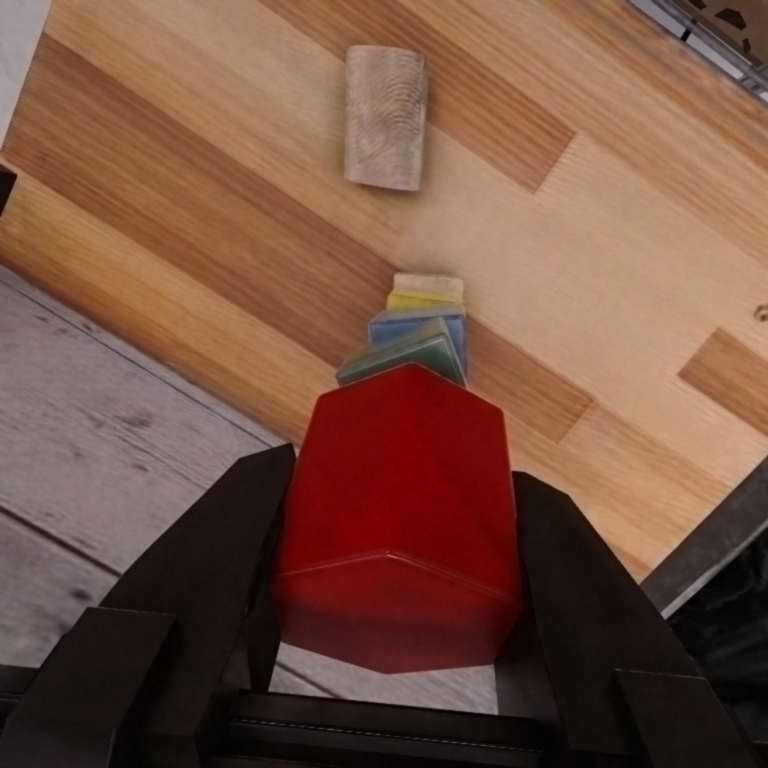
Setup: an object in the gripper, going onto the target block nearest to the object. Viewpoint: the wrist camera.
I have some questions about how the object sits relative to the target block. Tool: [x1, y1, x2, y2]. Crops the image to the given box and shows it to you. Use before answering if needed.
[210, 250, 660, 700]
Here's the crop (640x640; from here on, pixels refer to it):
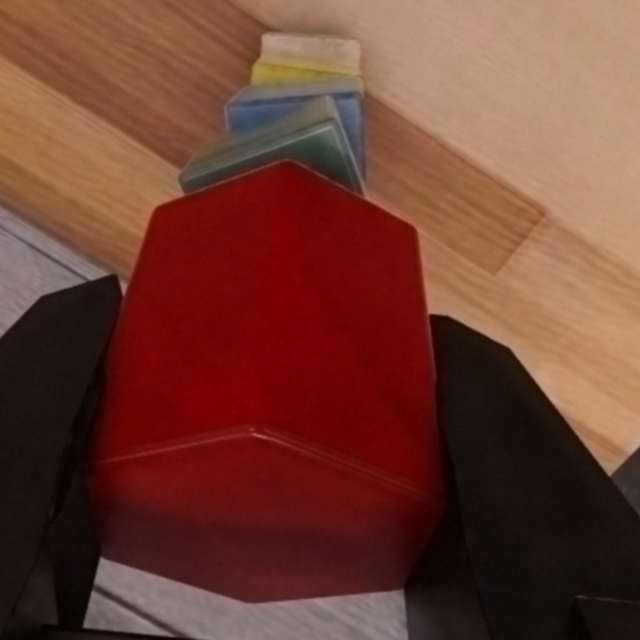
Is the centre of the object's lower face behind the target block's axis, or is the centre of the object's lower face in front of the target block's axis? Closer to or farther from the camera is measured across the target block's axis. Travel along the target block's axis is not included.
Behind
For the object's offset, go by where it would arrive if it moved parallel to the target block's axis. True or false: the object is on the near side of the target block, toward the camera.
False
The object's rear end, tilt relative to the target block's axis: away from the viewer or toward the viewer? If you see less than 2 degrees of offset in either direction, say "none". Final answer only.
Away
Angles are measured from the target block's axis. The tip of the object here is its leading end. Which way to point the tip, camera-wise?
Away from the camera.
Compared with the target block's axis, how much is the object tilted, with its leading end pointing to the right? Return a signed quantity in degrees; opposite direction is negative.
0
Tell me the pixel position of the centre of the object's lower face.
(280, 266)
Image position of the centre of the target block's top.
(283, 223)
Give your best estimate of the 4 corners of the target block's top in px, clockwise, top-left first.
(174, 176), (337, 115), (392, 268), (235, 320)
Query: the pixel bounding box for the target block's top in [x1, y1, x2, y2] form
[174, 115, 392, 320]
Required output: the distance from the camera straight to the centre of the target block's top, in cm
11.4 cm
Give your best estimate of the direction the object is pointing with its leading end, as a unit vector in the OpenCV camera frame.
[0.08, -0.65, 0.76]
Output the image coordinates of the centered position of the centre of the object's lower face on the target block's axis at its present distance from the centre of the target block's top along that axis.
(282, 255)
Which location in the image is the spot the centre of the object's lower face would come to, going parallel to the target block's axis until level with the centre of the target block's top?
(282, 232)
